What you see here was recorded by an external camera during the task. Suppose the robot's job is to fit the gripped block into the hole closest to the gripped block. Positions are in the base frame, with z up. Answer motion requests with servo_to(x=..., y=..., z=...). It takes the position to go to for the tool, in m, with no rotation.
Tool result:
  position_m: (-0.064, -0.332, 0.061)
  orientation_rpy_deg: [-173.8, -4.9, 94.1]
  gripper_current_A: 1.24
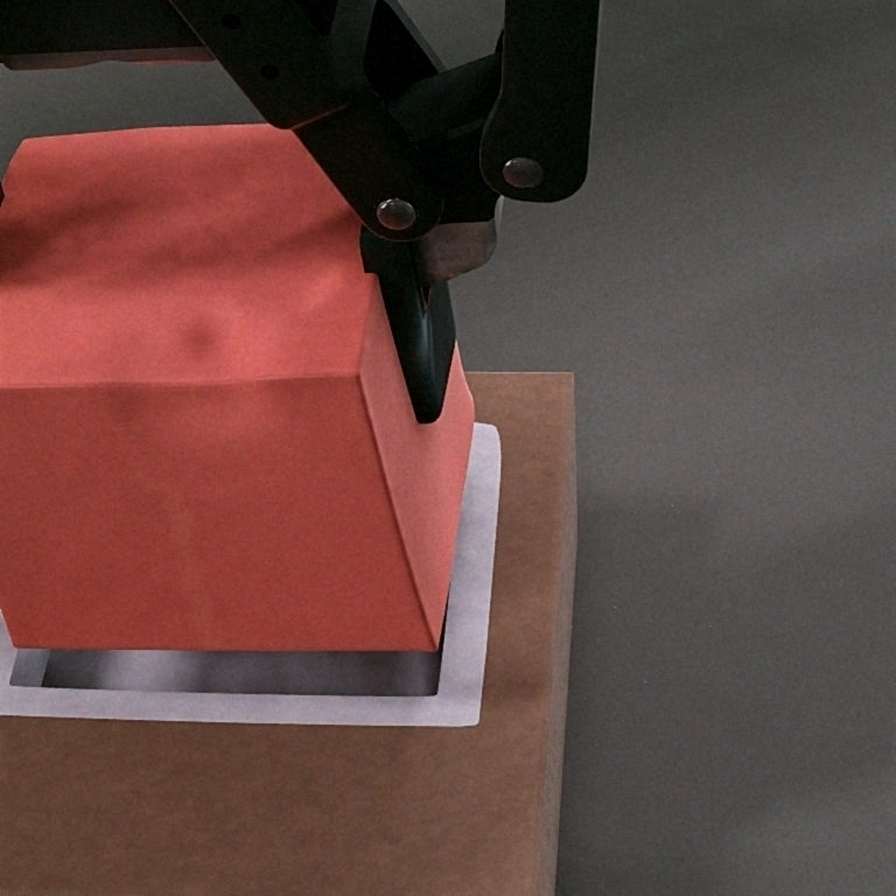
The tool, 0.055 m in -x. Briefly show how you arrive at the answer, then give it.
Now at (-0.064, -0.332, 0.061)
Move by (-0.055, 0.000, 0.000)
x: -0.064 - 0.055 = -0.119
y: -0.332 + 0.000 = -0.332
z: 0.061 + 0.000 = 0.061
=> servo_to(x=-0.119, y=-0.332, z=0.061)
